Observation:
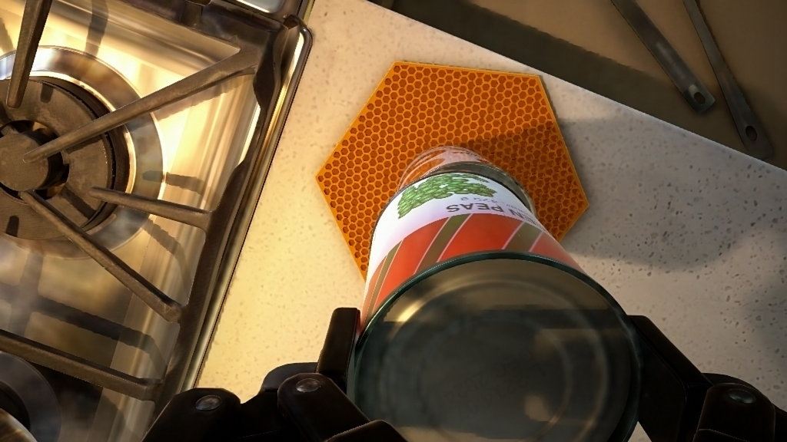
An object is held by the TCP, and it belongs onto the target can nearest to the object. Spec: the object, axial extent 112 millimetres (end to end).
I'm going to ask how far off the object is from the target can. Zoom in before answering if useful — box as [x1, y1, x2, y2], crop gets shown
[320, 50, 710, 440]
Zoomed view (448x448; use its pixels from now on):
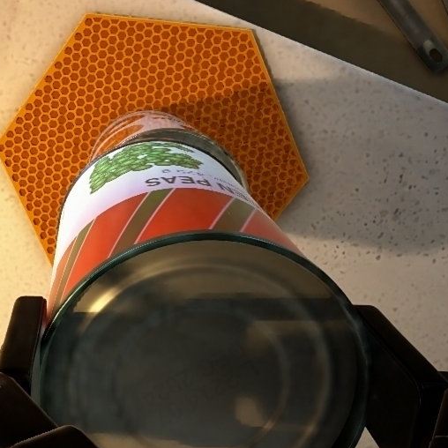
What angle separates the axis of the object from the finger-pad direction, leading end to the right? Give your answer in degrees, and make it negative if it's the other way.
-0.4
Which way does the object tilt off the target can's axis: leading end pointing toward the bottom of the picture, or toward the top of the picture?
up
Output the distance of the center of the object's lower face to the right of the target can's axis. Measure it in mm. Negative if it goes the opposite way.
-9.5
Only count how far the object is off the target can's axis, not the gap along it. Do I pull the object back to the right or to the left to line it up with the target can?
right
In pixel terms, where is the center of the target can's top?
(168, 211)
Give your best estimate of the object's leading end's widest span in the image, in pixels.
195 px
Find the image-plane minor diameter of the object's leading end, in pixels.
182 px
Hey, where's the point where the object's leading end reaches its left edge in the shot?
(57, 232)
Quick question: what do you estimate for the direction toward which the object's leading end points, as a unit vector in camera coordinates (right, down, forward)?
[0.01, -0.26, 0.96]
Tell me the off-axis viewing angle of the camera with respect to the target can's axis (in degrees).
14.5°
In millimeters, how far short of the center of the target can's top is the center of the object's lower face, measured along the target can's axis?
Can't tell exactly from nearly end-on: about 11 to 41 mm. A side view would help.
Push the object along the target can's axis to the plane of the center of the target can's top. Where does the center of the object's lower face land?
(146, 211)
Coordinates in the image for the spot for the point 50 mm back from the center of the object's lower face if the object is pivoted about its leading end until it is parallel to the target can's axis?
(168, 274)
